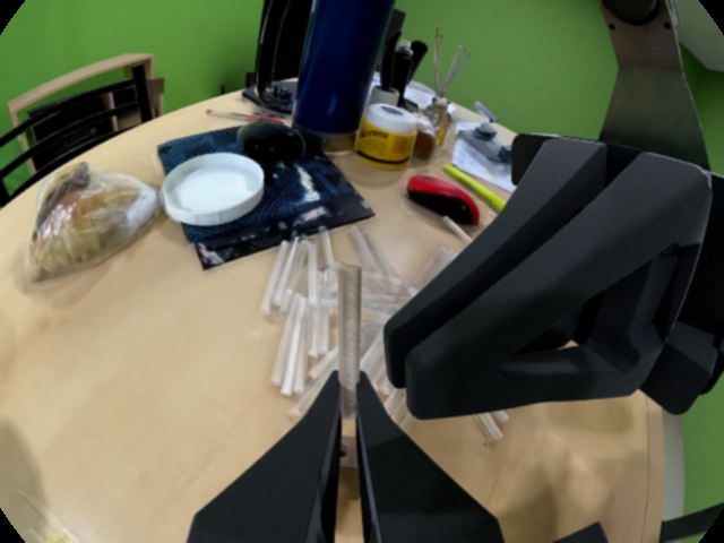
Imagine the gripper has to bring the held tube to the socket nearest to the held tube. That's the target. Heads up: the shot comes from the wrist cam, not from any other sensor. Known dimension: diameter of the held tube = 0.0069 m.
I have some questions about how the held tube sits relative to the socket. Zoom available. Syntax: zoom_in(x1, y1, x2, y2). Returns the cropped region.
zoom_in(270, 320, 450, 500)
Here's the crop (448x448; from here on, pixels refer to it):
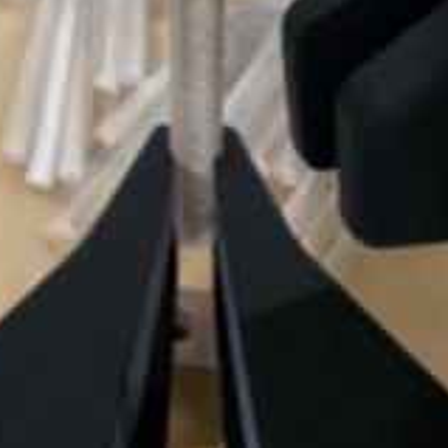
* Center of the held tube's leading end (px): (196, 234)
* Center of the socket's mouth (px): (171, 324)
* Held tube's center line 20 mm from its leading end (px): (196, 119)
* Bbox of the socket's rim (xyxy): [149, 306, 193, 342]
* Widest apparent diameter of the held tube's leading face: 48 px
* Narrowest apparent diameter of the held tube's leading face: 30 px
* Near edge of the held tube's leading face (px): (195, 250)
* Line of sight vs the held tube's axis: 48°
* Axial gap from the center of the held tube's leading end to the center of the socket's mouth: 28.3 mm
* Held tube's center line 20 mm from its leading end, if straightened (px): (204, 135)
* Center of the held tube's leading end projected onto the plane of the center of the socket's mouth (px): (187, 334)
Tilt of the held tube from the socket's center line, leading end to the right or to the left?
Right
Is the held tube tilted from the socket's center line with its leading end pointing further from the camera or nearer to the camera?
Nearer
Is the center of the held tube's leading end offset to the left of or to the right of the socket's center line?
Right
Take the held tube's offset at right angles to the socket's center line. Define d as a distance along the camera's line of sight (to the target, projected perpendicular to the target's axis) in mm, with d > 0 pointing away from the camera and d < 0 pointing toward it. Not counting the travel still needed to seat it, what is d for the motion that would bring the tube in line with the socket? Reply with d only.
1.9
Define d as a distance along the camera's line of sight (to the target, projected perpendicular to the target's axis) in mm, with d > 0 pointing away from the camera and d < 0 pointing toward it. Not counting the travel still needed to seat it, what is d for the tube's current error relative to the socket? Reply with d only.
-1.9
